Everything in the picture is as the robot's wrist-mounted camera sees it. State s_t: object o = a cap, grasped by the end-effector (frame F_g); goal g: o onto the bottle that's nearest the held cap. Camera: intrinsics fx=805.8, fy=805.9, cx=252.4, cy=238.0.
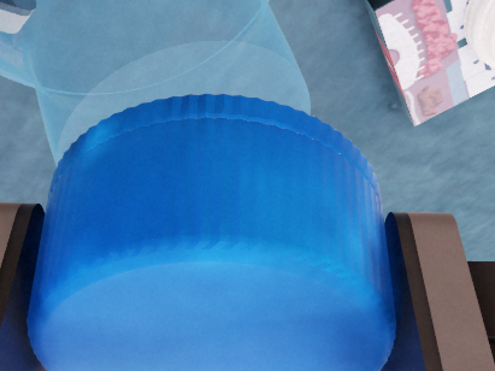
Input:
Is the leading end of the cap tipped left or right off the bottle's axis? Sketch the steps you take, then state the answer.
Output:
Leading end at [216, 212]
20 mm back along its center line: [212, 355]
If it were straight, that would be at [268, 350]
The difference has a component of 53.6 px left
At about 9.06 px/mm, that's 53.6 / 9.06 = 5.9 mm
Its tail end leans asin(5.9 / 20) = 17° that way, so its leading end points right
=> right
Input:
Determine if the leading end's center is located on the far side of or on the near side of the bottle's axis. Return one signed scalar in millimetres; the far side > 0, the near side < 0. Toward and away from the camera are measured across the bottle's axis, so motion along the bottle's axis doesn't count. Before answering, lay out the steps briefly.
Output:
Leading end at [216, 212], bottle at [188, 143]
Gap along the axis ≈ 10.0 mm
Pushed straight on, it lands at [194, 154]
Its miss has a component of 11.8 px to the far side
Scale that way ≈ 4.96 px/mm
Offset = 11.8 / 4.96 = 2.4 mm
=> 2.4
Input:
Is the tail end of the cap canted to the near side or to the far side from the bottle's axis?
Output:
near side
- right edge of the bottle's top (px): [312, 98]
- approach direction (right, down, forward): [-0.31, -0.79, 0.53]
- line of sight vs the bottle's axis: 50 degrees
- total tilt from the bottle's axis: 18 degrees
